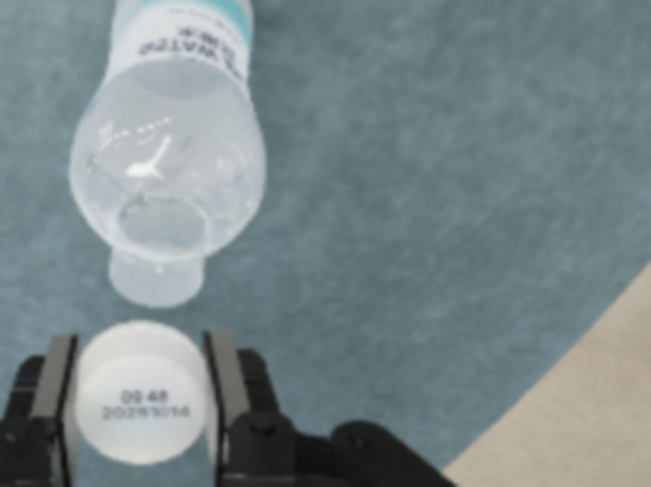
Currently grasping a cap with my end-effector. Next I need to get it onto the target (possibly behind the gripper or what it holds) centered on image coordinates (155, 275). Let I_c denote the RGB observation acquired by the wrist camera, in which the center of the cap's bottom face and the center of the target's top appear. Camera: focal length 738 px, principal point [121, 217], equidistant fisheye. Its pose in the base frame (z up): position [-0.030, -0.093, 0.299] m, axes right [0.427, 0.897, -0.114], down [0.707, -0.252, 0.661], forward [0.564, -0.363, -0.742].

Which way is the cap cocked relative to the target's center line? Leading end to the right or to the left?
left
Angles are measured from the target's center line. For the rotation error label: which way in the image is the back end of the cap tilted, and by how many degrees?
Right, 4°
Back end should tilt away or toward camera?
away
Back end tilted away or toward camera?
toward
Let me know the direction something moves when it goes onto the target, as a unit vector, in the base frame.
[0.00, 0.00, -1.00]
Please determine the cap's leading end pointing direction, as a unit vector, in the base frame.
[0.31, -0.24, -0.92]
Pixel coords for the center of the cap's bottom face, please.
[141, 378]
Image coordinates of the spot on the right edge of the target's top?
[202, 281]
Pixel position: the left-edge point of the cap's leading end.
[76, 372]
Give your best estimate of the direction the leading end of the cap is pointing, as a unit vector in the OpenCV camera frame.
[0.03, -0.33, 0.94]
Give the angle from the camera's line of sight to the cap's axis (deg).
32
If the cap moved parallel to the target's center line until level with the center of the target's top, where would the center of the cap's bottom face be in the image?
[153, 276]
